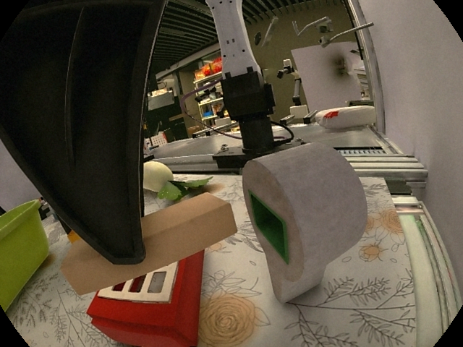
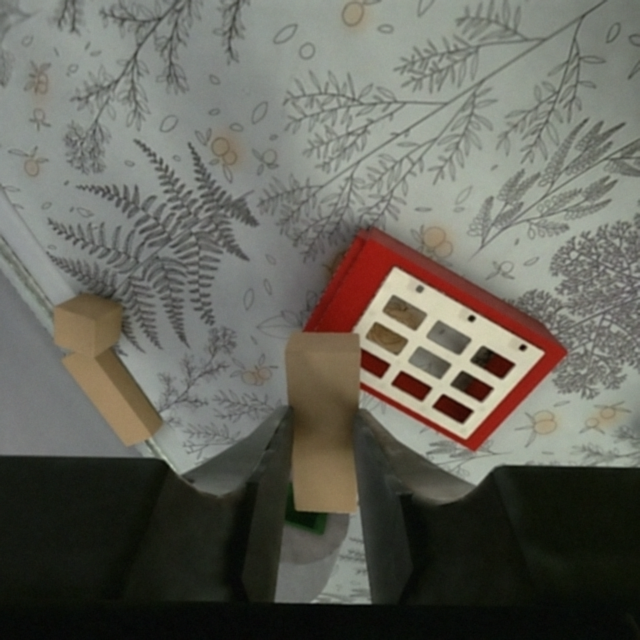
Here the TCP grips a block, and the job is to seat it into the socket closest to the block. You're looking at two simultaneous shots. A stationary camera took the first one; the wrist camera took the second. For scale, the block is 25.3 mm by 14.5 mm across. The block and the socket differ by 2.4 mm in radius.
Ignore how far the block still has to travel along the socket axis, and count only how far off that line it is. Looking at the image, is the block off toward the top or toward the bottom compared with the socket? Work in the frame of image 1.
It's off toward the top of the image.

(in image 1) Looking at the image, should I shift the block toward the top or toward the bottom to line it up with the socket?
Shift it toward the bottom of the image.

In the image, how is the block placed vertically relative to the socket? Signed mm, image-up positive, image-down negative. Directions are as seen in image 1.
+13.0 mm

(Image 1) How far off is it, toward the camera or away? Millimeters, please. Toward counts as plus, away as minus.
-8.6 mm

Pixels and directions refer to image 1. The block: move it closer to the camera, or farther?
Closer

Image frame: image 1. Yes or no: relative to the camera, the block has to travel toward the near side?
Yes

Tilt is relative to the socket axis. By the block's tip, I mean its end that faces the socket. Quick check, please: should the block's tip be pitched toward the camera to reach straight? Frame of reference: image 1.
Yes

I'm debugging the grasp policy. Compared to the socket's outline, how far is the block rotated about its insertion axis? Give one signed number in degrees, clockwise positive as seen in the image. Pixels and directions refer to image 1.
-5°

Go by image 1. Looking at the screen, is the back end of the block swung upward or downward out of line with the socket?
downward

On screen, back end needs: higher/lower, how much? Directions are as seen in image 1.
Higher, 6°

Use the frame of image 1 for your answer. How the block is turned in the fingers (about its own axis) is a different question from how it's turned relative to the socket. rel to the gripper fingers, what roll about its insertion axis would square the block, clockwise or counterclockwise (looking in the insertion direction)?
counterclockwise

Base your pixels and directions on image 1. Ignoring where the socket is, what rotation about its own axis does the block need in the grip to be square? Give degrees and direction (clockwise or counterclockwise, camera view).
4° counterclockwise

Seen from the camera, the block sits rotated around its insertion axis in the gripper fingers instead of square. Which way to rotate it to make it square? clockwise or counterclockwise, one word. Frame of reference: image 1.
counterclockwise
